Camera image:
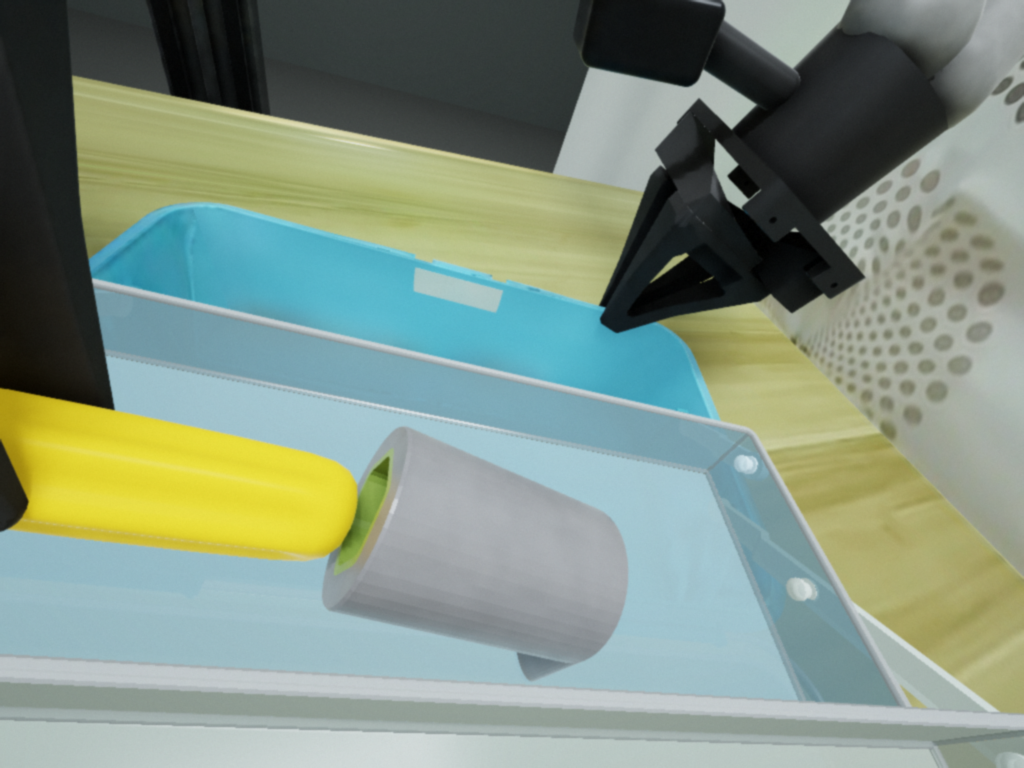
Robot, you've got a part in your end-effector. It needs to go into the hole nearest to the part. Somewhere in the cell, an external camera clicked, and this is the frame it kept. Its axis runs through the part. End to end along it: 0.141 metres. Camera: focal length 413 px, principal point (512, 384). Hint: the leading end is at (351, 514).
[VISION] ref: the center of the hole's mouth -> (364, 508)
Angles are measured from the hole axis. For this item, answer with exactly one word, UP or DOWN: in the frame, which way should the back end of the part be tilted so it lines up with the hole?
UP
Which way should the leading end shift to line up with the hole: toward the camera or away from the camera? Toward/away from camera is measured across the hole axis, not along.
Toward
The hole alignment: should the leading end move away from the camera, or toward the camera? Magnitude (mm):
Toward, 4.3 mm
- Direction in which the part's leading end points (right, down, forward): [0.85, 0.30, 0.43]
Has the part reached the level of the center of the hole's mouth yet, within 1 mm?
Yes
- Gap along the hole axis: 0.8 mm
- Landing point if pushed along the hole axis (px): (355, 516)
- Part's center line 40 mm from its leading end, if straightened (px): (86, 430)
